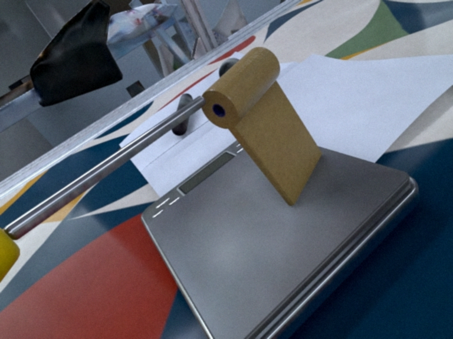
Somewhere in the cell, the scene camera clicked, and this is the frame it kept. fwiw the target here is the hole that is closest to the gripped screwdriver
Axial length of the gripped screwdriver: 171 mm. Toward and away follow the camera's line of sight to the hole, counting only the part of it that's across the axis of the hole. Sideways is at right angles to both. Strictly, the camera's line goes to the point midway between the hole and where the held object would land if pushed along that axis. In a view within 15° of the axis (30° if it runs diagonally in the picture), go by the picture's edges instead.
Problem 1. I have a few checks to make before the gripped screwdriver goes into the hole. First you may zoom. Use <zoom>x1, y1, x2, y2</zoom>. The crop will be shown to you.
<zoom>130, 40, 230, 140</zoom>
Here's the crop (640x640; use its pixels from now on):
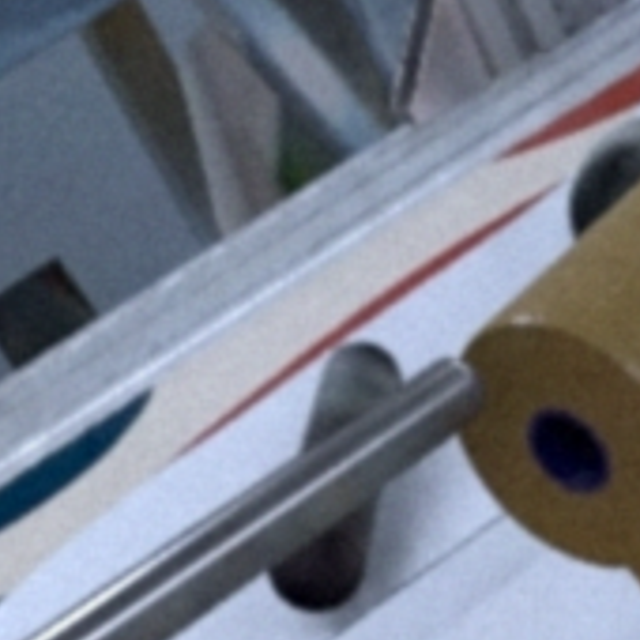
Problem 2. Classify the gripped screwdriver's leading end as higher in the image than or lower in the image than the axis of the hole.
higher
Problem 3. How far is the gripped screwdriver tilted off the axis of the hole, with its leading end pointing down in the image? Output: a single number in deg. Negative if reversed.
6
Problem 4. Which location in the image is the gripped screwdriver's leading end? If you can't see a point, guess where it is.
(465, 384)
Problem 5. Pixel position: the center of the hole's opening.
(568, 451)
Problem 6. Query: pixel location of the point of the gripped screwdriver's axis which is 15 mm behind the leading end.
(297, 501)
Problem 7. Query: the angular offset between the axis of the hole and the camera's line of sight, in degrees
50
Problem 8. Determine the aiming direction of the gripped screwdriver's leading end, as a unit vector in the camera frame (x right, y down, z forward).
[0.59, -0.58, 0.57]
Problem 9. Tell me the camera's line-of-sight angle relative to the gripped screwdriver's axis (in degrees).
50
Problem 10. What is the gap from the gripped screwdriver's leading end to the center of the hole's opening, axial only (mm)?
2.1
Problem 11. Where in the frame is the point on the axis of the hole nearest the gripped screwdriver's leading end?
(550, 470)
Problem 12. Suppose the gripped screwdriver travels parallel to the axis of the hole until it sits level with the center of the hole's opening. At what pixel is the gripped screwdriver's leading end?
(484, 366)
